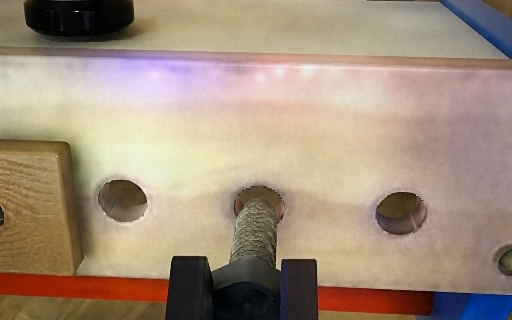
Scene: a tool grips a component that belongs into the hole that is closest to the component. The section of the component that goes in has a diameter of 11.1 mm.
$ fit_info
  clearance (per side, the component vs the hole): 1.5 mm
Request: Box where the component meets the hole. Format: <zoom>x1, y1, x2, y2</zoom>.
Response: <zoom>190, 150, 340, 300</zoom>
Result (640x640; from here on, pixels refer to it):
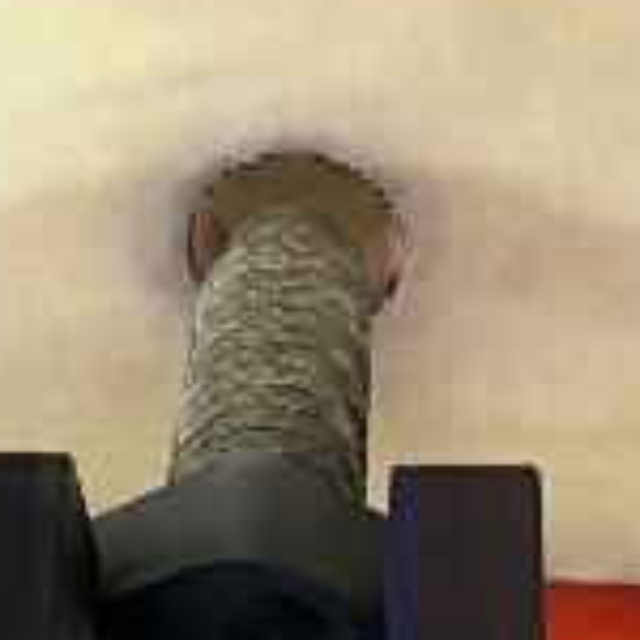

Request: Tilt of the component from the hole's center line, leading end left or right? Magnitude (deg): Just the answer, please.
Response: left, 1°

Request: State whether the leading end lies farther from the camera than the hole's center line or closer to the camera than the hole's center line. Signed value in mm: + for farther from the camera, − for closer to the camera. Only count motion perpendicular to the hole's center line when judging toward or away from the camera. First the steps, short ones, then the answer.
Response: Leading end at (290, 255), hole at (295, 248)
Gap along the axis ≈ 1.8 mm
Pushed straight in, it lands at (292, 242)
Its miss has a component of 5.3 px closer to the camera
Scale that way ≈ 12.95 px/mm
Offset = 5.3 / 12.95 = 0.4 mm
=> -0.4

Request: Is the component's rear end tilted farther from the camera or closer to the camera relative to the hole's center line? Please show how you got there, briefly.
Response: If it were straight, the component would be seen about 29° from end-on
It's seen about 27° from end-on
Its rear end leans 29 - 27 = 2° closer to the camera, so its leading end points farther from the camera
=> closer

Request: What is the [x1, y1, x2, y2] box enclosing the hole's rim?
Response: [191, 156, 399, 338]

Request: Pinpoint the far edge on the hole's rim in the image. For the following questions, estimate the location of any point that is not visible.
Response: (284, 338)

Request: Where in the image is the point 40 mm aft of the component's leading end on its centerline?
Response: (257, 593)

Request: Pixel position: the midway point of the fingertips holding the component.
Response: (240, 549)

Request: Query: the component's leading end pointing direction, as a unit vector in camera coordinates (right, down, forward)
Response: [0.05, -0.37, 0.93]

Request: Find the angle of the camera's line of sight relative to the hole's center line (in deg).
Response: 29°

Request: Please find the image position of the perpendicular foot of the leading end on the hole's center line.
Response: (293, 260)
